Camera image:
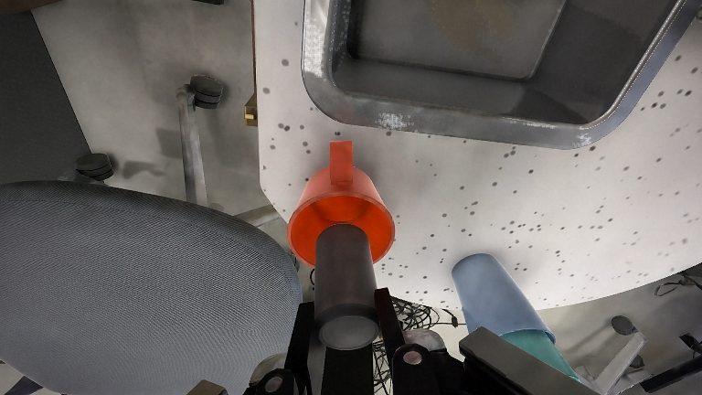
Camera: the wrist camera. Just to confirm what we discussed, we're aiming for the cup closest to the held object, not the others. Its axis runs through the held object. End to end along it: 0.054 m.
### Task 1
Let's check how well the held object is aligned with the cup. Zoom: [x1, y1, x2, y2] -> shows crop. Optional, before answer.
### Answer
[230, 175, 450, 395]
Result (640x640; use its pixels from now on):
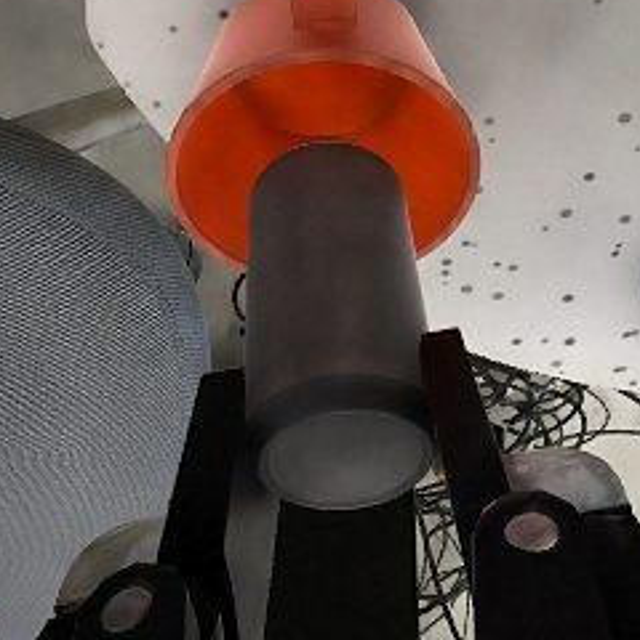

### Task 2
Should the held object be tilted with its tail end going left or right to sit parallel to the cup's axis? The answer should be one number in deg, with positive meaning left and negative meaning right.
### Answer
1.3

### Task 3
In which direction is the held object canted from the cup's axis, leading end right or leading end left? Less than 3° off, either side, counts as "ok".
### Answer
ok

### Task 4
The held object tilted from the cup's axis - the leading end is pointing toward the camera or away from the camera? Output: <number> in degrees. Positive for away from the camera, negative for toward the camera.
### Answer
0.8

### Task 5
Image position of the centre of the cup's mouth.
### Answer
(324, 181)

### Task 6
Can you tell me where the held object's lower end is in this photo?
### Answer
(326, 188)

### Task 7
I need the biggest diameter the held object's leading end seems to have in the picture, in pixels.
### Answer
136 px

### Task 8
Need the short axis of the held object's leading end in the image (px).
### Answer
101 px

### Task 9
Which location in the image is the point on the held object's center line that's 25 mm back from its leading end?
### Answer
(333, 294)

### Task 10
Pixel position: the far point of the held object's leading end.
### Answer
(328, 237)

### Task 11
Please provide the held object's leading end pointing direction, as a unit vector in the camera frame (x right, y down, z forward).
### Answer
[-0.07, -0.56, 0.83]

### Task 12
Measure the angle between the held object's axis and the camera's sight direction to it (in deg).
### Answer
42.1°

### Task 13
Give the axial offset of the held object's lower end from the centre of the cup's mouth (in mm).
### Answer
1.8 mm

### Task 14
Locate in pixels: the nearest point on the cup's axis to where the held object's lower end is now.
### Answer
(324, 188)

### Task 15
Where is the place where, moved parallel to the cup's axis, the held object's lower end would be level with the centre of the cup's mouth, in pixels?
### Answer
(326, 182)

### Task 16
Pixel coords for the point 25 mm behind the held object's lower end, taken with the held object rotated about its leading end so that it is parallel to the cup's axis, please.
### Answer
(330, 295)
